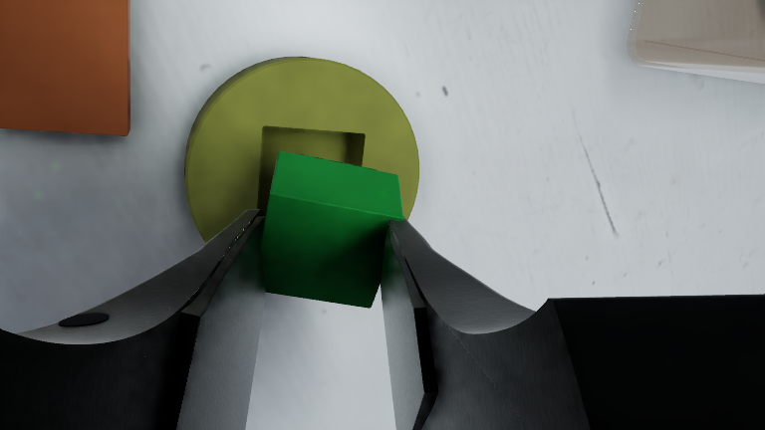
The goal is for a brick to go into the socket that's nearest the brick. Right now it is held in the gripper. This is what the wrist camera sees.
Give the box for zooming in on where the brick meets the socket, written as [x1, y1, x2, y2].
[220, 90, 460, 330]
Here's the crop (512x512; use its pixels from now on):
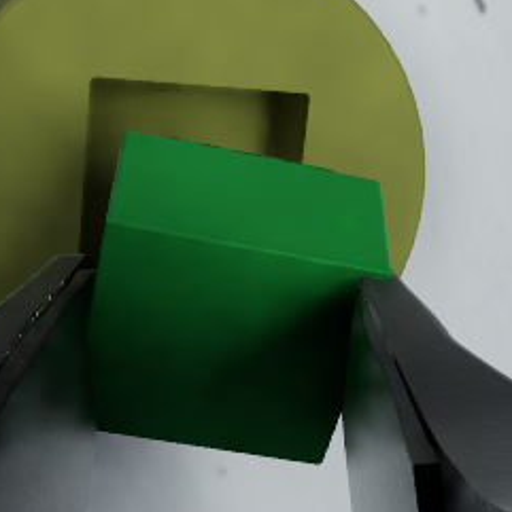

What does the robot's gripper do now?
Swing the brick's rear end 15.9 degrees to the right and 19.9 degrees toward the top of the picture, pivoting on its leading end. Twist it 3.9 degrees anticlockwise, as seen from its rear end. Then slide it straight in.

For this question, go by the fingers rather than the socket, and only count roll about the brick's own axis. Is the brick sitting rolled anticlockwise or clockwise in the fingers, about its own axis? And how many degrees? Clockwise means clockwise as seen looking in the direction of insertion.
Clockwise, 13.3 degrees

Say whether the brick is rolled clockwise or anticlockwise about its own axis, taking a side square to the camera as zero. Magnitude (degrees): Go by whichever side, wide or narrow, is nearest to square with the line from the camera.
Clockwise, 9.2 degrees
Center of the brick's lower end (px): (230, 234)
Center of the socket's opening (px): (194, 194)
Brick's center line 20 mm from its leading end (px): (224, 332)
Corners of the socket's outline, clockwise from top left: (90, 76), (310, 93), (286, 299), (75, 296)
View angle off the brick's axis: 36.0 degrees
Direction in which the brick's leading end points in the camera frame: [-0.04, -0.61, 0.79]
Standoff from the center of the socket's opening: 22.7 mm
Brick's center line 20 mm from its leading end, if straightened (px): (272, 278)
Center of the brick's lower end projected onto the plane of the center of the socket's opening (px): (192, 194)
